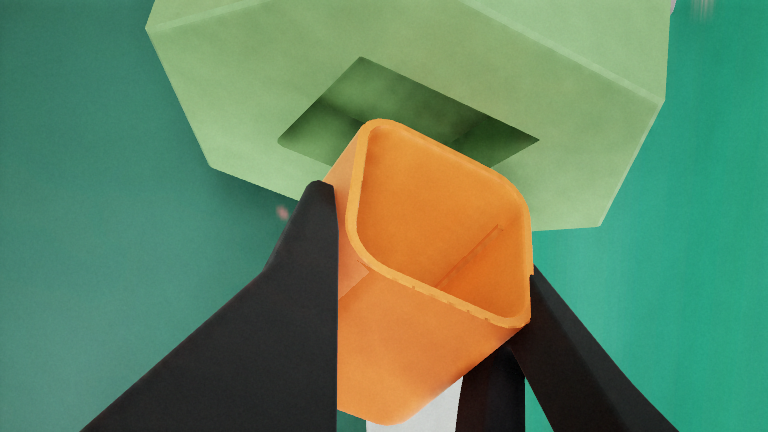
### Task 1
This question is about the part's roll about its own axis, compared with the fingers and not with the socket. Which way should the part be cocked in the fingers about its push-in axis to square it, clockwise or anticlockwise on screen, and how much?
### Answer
anticlockwise, 5°
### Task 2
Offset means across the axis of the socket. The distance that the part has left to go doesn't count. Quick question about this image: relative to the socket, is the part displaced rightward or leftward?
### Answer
It's displaced rightward.
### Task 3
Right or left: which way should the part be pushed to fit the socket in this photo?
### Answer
It should be pushed to the left.
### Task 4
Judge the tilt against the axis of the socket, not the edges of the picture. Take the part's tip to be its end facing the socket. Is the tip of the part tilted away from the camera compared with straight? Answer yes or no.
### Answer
yes
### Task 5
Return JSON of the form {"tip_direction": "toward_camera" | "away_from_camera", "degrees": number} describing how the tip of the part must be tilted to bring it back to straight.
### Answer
{"tip_direction": "toward_camera", "degrees": 22}
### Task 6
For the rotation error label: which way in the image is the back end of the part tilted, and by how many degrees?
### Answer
Right, 4°
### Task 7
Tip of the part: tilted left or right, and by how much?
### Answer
Left by 4°
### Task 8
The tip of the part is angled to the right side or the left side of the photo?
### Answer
It is angled to the left side.
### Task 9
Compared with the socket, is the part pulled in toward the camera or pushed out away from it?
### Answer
Pushed out
